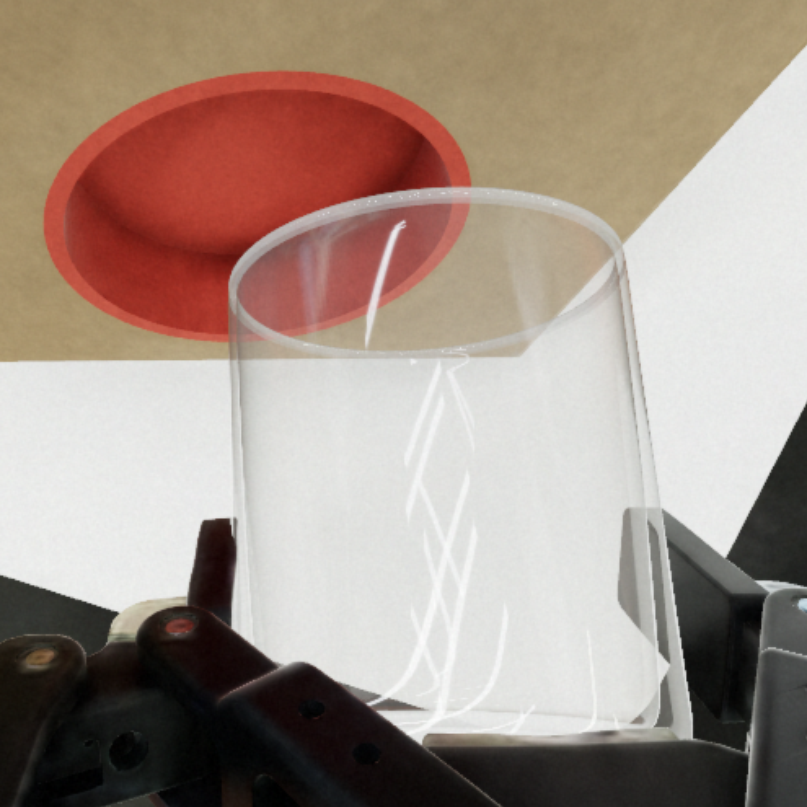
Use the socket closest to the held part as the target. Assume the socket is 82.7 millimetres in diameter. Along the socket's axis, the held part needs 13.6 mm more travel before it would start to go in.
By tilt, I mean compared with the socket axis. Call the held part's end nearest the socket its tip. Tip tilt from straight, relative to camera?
8° toward the camera.

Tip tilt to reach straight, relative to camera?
8° away from the camera.

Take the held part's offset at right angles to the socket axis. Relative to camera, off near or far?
Far

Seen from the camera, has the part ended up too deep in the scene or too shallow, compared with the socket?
Too deep

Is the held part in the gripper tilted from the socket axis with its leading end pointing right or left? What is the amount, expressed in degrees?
Right, 7°

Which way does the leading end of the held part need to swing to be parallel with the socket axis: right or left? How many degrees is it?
Left, 7°
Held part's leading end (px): [417, 287]
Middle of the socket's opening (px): [260, 237]
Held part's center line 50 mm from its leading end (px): [435, 523]
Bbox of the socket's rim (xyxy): [64, 89, 451, 334]
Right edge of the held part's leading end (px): [617, 272]
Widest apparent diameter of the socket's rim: 390 px
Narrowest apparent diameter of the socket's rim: 241 px
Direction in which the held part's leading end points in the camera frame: [-0.01, -0.94, 0.33]
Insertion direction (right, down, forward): [-0.10, -0.88, 0.47]
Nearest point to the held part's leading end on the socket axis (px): [266, 290]
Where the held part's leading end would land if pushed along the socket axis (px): [406, 236]
